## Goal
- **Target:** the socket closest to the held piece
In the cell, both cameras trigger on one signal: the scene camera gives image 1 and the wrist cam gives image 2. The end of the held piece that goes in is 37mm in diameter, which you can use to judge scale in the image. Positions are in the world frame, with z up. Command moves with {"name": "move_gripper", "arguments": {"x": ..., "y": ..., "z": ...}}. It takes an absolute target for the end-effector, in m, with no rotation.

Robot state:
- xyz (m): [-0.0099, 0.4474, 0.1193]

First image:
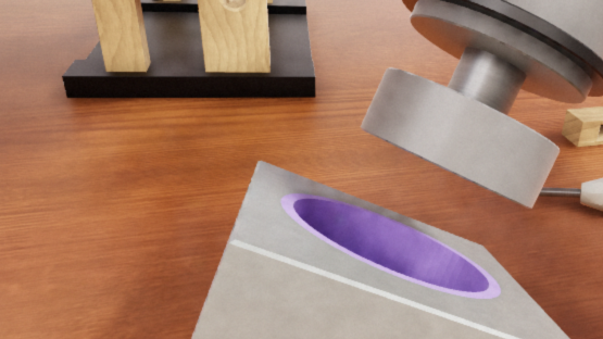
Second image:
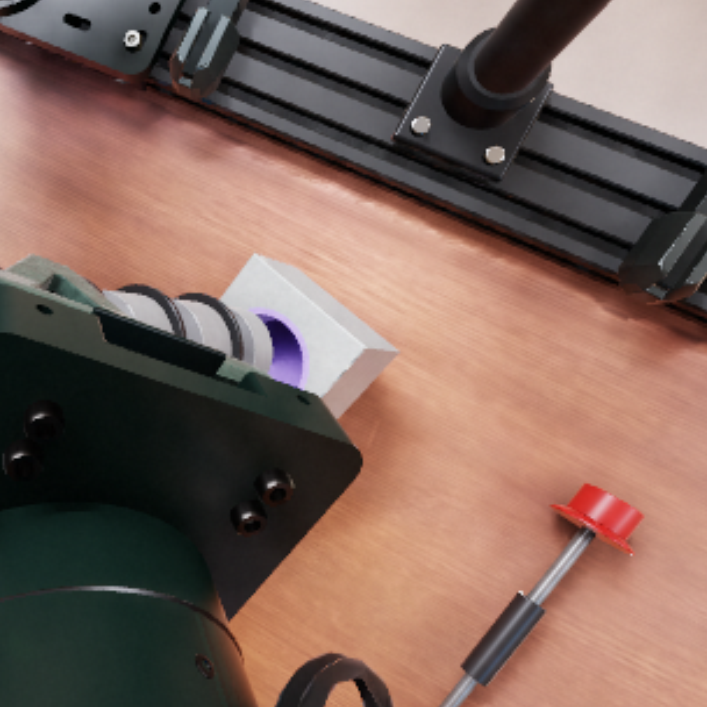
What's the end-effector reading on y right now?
0.4474
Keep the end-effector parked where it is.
{"name": "move_gripper", "arguments": {"x": -0.0099, "y": 0.4474, "z": 0.1193}}
